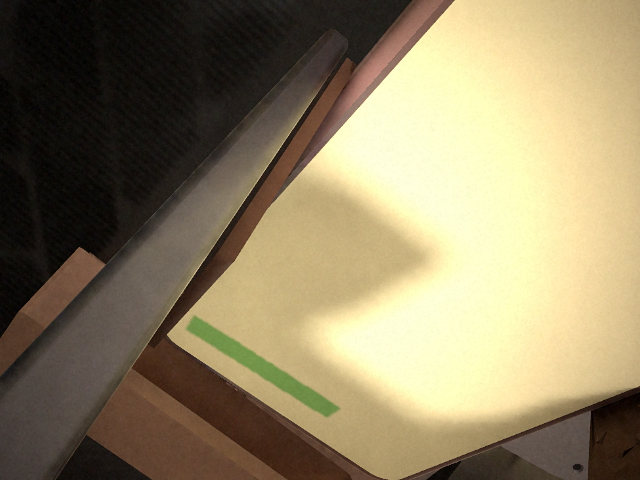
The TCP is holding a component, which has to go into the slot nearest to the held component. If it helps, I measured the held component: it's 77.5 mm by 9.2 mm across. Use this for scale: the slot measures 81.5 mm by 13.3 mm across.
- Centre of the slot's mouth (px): (232, 413)
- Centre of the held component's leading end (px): (274, 399)
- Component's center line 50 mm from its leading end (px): (388, 323)
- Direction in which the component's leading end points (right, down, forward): [-0.52, 0.48, 0.71]
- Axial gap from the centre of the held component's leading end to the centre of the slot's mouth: 10 mm
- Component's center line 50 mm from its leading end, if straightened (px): (403, 307)
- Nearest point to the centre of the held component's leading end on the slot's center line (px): (253, 397)
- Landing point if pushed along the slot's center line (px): (253, 414)

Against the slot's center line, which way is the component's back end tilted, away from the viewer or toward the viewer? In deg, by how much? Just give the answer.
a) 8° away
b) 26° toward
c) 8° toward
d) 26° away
c

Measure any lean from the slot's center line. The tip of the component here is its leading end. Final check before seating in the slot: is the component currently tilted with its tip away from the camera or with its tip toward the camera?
It is tilted with its tip 8° away from the camera.

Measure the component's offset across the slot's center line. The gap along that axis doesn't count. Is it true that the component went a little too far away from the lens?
Yes

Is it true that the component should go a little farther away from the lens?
No

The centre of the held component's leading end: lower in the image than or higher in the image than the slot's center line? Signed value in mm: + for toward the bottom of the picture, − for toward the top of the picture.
+4

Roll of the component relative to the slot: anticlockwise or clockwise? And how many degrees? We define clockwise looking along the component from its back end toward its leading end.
Anticlockwise, 1°

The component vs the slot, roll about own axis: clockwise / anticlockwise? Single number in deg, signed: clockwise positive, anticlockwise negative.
-1
